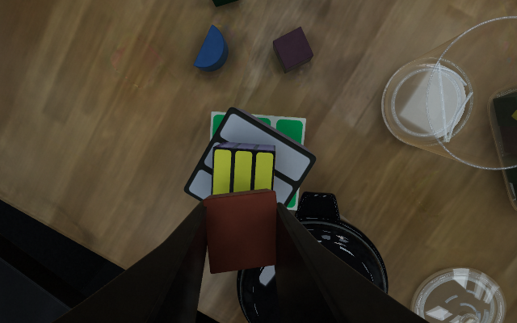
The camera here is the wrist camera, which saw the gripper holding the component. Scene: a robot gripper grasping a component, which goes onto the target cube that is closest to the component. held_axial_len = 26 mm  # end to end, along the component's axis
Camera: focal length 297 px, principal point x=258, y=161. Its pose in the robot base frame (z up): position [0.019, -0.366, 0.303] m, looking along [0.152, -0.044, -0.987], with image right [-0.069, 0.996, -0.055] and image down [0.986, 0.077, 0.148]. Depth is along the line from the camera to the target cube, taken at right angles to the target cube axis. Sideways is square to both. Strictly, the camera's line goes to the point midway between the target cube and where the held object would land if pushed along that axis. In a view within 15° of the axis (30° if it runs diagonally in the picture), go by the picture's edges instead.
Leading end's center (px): x=241, y=221
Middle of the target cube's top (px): x=242, y=180
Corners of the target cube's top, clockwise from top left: x=212, y=146, x=276, y=151, x=271, y=212, x=210, y=207

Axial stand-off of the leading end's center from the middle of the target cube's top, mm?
Can't tell exactly from nearly end-on: about 2 to 17 mm. A look from the side would help.
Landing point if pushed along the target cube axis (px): x=244, y=213
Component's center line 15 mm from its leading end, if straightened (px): x=237, y=234

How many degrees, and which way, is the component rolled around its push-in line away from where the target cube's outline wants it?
10° counterclockwise.

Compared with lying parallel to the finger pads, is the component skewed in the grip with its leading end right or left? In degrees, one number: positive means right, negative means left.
0

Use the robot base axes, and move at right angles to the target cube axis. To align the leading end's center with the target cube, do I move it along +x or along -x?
-x

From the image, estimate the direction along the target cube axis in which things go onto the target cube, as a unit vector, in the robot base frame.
[0.00, 0.00, -1.00]

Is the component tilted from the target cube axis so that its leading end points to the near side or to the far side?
Far side

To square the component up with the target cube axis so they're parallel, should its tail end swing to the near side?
No

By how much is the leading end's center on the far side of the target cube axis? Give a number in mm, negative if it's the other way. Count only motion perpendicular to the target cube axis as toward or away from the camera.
14.5

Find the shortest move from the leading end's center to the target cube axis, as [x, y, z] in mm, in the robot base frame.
[-15.8, -1.8, 0.0]

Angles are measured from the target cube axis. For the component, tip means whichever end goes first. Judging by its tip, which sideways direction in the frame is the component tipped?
Left

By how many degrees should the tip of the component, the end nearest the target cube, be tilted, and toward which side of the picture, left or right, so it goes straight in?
3° to the right

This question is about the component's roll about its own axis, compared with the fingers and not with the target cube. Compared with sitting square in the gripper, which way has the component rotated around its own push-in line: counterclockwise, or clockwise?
It has rotated counterclockwise, by 8 degrees.

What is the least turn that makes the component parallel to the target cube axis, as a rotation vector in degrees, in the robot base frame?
[7, 12, 0]
